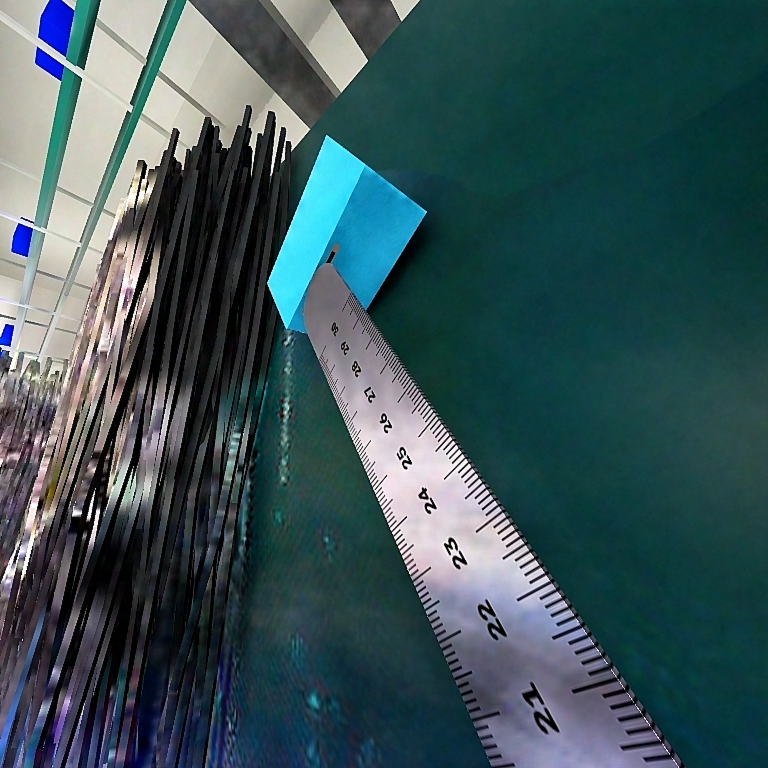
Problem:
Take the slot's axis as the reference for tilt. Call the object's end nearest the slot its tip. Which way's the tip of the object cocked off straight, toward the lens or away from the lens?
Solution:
Away

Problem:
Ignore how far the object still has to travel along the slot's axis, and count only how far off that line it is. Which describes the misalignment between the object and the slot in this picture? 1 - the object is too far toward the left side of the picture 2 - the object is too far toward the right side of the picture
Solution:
1

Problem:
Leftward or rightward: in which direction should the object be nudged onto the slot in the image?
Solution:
Rightward

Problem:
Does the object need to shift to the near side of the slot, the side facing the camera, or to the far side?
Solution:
far

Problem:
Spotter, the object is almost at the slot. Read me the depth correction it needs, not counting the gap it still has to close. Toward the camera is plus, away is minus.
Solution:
-6.5 mm

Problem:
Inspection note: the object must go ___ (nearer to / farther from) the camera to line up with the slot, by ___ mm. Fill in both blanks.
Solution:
Farther from, 6.5 mm

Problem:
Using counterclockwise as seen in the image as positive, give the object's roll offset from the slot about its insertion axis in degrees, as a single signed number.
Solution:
3

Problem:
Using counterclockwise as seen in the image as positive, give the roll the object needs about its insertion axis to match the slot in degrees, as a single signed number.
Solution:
-3

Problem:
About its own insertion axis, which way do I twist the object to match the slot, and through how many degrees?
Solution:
Clockwise, through 3 degrees.
